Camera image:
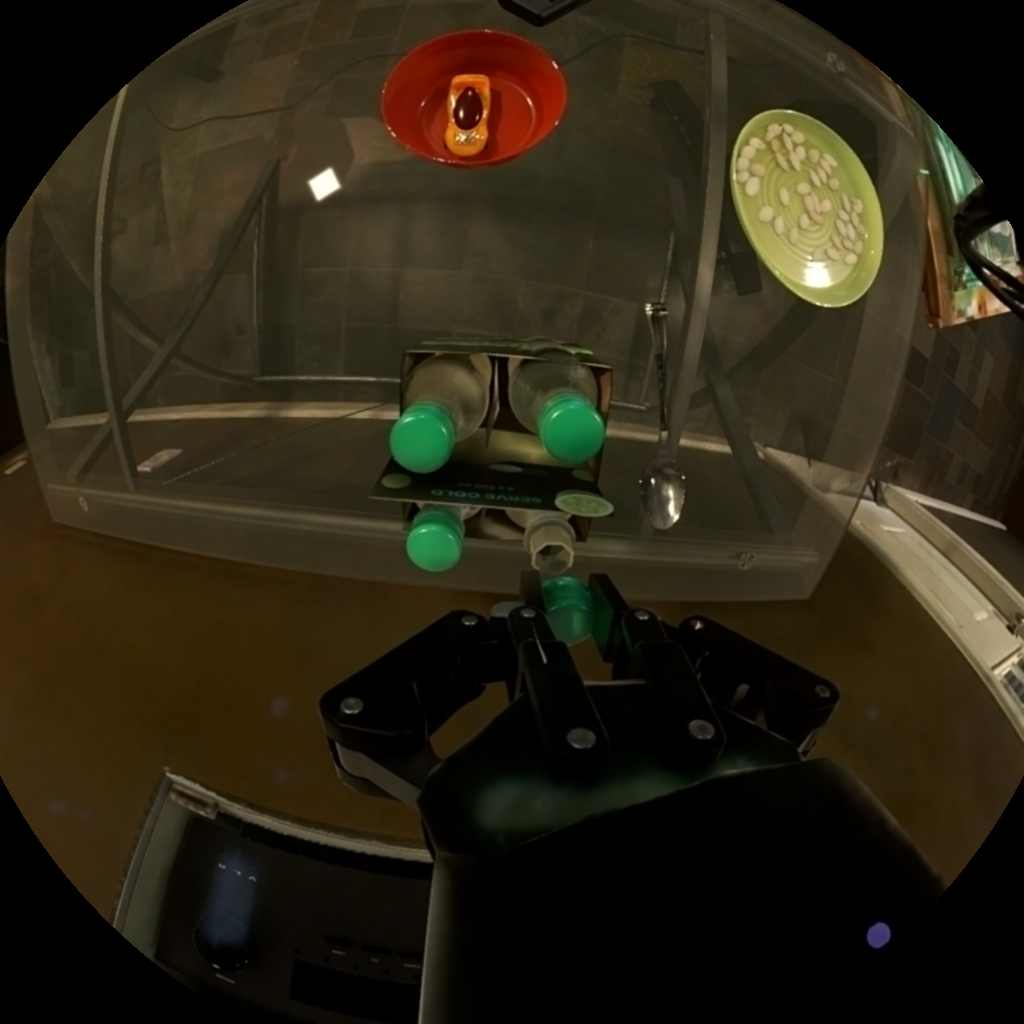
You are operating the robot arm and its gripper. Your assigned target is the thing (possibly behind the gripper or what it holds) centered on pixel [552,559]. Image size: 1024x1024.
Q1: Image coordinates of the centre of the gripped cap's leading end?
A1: (560, 599)
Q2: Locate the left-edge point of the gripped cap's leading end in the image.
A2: (531, 604)
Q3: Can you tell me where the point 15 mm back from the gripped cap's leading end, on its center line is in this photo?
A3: (565, 623)
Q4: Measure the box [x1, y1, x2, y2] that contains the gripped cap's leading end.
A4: [531, 576, 589, 620]
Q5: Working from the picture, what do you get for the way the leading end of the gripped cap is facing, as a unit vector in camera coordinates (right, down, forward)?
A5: [-0.01, -0.48, 0.88]
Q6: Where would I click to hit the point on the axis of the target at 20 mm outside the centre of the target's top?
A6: (557, 587)
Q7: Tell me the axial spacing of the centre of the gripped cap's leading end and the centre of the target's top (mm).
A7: 21 mm
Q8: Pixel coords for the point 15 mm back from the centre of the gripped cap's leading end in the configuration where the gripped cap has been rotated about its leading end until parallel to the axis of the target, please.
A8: (565, 624)
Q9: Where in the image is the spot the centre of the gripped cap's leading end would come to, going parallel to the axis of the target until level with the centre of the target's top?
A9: (555, 569)
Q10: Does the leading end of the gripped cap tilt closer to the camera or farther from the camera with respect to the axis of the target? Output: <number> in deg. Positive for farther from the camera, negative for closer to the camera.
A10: 2
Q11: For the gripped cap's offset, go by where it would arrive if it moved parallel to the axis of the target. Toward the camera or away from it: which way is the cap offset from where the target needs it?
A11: Away
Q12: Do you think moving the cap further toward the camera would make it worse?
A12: No
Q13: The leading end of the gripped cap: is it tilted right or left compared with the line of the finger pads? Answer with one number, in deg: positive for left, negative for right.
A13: 1
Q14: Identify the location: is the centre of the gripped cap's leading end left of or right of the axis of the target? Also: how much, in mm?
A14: right, 1 mm
